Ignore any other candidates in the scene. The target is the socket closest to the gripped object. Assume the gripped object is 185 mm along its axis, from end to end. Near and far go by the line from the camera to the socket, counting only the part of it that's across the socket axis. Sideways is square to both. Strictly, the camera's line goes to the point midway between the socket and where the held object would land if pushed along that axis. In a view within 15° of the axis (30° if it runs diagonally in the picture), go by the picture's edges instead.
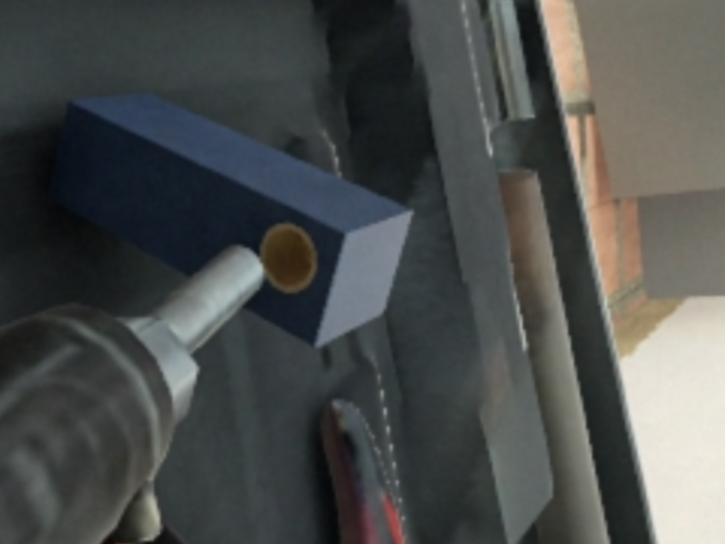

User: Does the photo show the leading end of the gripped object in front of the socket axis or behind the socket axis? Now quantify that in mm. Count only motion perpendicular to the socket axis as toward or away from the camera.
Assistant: In front, 2.1 mm
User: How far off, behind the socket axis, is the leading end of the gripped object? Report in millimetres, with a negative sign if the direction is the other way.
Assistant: -2.1
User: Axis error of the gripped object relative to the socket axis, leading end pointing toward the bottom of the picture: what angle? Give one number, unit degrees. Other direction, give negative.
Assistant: -13
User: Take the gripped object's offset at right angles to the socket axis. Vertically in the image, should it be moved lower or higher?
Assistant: Lower
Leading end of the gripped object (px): (243, 267)
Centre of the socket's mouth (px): (287, 257)
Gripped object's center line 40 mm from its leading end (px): (73, 412)
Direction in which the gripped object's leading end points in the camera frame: [0.46, -0.22, 0.86]
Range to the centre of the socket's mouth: 16.2 cm
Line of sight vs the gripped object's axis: 39°
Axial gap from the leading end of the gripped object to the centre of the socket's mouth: 14.9 mm
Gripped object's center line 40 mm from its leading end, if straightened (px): (43, 336)
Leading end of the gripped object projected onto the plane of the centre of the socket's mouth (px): (296, 248)
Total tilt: 13°
